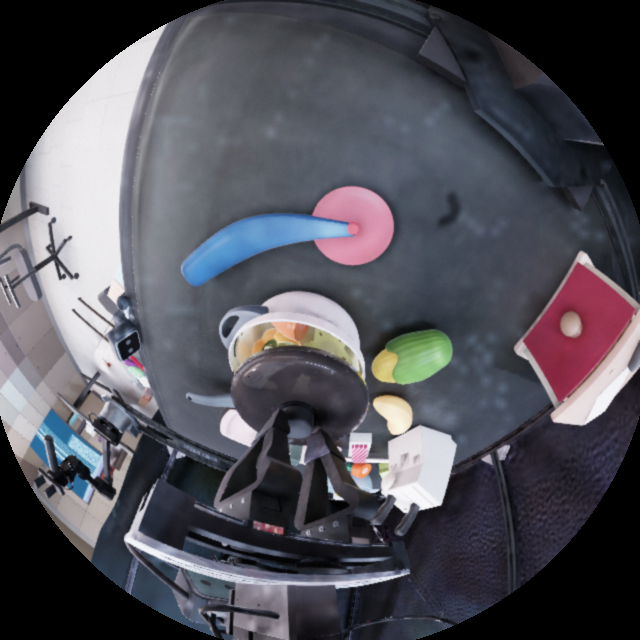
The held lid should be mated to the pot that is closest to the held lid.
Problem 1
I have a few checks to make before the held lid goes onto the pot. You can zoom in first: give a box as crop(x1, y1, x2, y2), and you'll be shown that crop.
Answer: crop(140, 220, 410, 490)
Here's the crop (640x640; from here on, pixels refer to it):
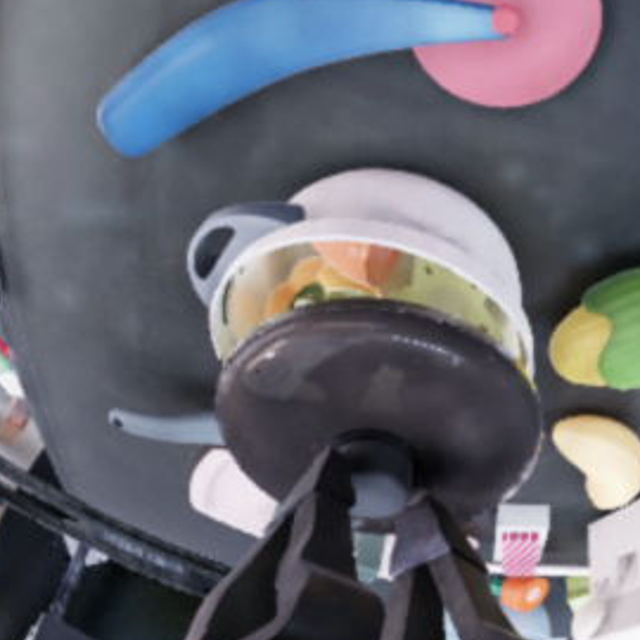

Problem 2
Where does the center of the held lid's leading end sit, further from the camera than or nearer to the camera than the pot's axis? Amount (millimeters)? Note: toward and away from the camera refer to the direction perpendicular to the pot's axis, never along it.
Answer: further, 13.1 mm

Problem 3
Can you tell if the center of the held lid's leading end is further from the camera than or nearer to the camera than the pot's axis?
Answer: further

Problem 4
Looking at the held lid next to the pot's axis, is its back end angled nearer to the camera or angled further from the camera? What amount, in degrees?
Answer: nearer, 10 deg

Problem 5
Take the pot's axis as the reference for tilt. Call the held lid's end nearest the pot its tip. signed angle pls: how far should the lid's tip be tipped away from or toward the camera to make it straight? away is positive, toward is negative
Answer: -10°

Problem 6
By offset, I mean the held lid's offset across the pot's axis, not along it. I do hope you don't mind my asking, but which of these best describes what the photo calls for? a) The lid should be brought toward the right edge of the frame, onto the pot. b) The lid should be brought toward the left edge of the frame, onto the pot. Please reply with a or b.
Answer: b

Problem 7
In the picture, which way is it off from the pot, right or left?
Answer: right

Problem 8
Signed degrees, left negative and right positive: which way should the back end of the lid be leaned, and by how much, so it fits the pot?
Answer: -3°

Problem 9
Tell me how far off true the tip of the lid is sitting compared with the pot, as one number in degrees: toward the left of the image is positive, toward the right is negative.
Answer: 3°
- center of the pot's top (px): (364, 371)
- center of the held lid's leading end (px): (377, 430)
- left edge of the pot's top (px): (209, 328)
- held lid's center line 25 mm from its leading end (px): (369, 486)
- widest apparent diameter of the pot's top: 330 px
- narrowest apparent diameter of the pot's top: 210 px
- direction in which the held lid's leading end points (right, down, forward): [0.03, -0.45, 0.89]
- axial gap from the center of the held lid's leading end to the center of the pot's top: 14.7 mm
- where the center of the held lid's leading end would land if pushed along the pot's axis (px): (384, 398)
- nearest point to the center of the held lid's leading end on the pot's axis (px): (356, 404)
